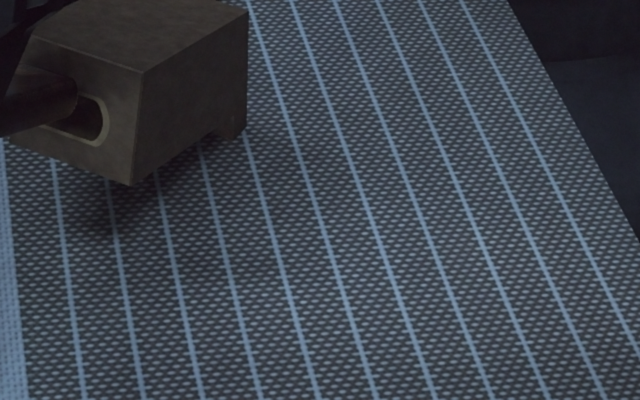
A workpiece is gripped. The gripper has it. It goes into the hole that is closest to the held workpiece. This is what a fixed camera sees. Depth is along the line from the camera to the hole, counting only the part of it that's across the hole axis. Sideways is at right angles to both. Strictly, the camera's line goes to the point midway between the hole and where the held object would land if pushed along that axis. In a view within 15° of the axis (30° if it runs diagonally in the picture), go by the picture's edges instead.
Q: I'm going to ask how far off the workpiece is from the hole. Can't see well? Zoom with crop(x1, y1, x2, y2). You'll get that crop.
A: crop(0, 0, 180, 180)
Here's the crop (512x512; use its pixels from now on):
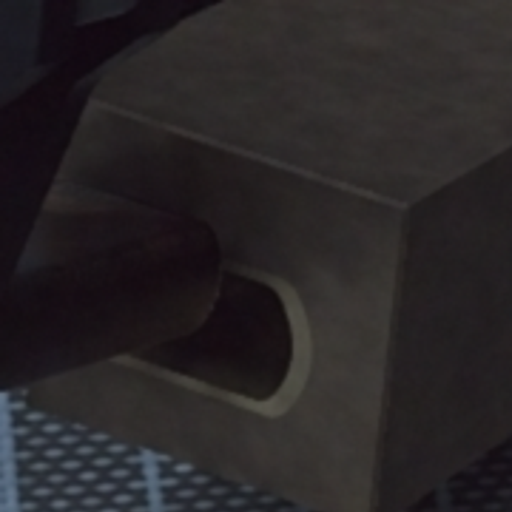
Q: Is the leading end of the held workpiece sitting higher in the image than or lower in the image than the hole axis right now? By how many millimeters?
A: higher, 7 mm
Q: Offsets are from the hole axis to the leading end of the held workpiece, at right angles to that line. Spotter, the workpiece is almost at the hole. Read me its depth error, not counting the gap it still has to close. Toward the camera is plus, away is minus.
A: -1 mm
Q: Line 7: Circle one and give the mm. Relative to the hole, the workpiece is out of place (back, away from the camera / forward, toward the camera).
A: Back, away from the camera, 1 mm
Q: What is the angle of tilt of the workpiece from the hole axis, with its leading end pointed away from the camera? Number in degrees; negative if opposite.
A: 11
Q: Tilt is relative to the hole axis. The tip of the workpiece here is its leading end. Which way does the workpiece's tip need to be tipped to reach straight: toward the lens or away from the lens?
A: Toward the lens, by 11°.
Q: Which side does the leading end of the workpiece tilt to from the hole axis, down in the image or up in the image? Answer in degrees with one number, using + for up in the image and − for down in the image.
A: -5
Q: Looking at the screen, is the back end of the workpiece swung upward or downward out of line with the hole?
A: upward
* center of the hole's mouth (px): [193, 319]
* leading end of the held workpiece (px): [135, 252]
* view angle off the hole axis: 38°
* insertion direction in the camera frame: [0.41, -0.36, 0.84]
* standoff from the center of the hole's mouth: 1 mm
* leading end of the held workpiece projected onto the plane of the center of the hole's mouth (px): [140, 249]
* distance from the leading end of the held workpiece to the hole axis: 7 mm
